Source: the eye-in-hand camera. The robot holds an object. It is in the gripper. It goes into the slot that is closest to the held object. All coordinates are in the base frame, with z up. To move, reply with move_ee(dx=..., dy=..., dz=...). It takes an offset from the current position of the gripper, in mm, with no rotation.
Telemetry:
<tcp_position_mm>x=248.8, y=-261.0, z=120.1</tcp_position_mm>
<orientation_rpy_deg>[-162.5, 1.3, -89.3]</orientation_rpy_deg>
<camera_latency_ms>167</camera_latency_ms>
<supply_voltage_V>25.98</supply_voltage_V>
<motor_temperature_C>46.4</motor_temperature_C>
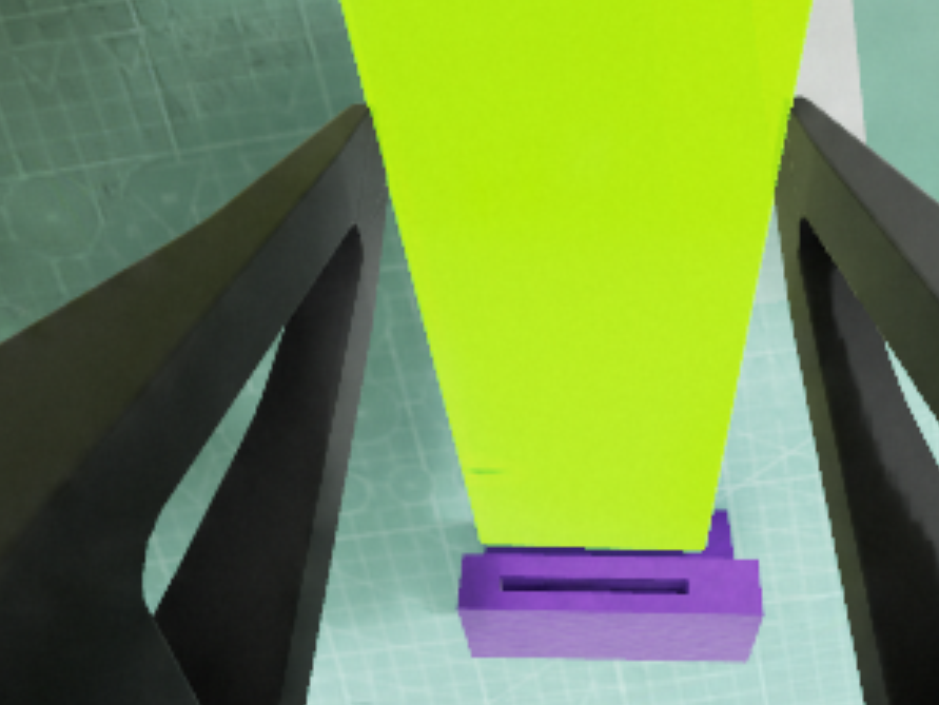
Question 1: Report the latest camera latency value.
167 ms

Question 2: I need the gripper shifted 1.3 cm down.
move_ee(dx=0.0, dy=0.0, dz=-13.0)
